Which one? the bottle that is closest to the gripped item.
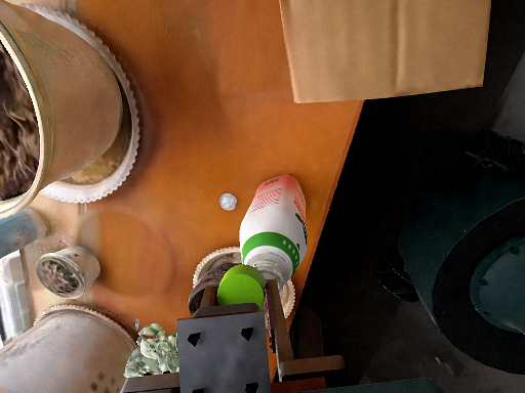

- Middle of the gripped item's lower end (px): (244, 286)
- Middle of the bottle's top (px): (265, 284)
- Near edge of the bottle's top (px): (268, 270)
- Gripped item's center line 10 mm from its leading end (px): (242, 292)
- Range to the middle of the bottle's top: 20.1 cm
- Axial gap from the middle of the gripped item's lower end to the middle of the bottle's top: 8.3 mm
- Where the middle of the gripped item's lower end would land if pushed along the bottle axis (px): (246, 278)
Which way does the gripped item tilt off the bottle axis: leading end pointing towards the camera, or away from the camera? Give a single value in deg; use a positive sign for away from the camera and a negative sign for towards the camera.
17.3
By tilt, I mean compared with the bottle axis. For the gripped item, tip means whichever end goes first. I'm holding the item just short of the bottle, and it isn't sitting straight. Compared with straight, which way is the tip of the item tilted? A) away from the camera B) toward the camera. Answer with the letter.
A
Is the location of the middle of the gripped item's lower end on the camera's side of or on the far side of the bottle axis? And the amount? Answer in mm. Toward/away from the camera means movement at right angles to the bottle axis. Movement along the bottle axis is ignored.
1.0 mm to the camera's side
